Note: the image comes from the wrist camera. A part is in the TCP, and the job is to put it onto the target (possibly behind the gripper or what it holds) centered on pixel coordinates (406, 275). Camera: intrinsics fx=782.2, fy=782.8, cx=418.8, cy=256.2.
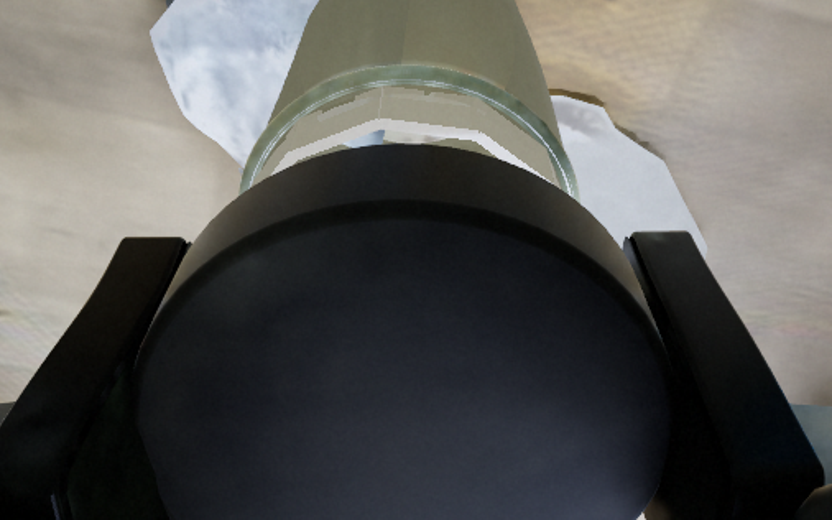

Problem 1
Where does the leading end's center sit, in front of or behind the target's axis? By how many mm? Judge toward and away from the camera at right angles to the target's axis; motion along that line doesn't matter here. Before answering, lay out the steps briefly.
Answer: Leading end at (406, 363), target at (406, 275)
Gap along the axis ≈ 20.0 mm
Pushed straight on, it lands at (411, 255)
Its miss has a component of 21.0 px toward the viewer
Scale that way ≈ 6.29 px/mm
Offset = 21.0 / 6.29 = 3.3 mm
Final answer: 3.3 mm in front
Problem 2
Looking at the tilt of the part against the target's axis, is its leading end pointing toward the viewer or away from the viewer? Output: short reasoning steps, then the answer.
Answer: Leading end at (406, 363)
10 mm back along its center line: (405, 427)
If it were straight, that would be at (403, 434)
The difference has a component of 7.3 px toward the viewer
At about 7.17 px/mm, that's 7.3 / 7.17 = 1.0 mm
Its tail end leans asin(1.0 / 10) = 6° that way, so its leading end points away from the viewer
Final answer: away
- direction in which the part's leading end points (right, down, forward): [0.00, -0.49, 0.87]
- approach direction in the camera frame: [0.02, -0.58, 0.82]
